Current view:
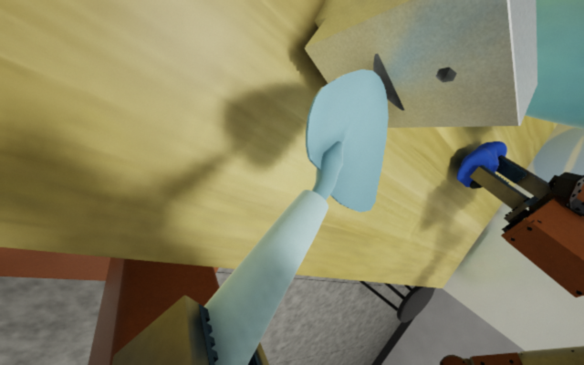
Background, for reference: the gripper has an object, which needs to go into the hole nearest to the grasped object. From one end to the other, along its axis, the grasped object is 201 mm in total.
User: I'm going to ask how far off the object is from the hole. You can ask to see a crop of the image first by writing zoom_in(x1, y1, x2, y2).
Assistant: zoom_in(160, 0, 500, 340)
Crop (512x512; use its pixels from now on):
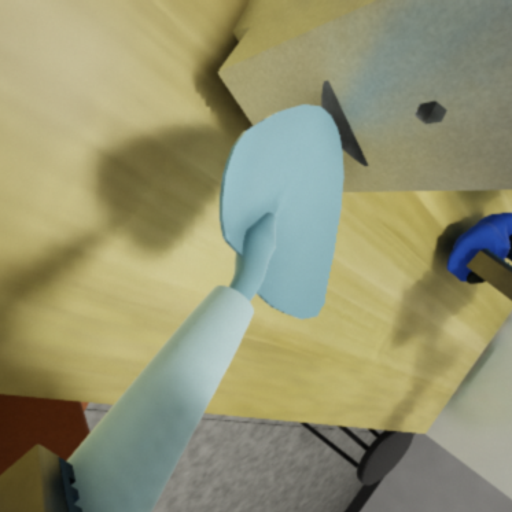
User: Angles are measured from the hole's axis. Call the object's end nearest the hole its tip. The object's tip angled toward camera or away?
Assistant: away
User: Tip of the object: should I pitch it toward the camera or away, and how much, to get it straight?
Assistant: Toward, 17°
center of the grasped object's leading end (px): (336, 131)
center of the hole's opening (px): (339, 128)
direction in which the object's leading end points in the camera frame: [0.54, -0.69, 0.48]
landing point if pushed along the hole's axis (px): (338, 128)
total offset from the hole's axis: 0.4 mm
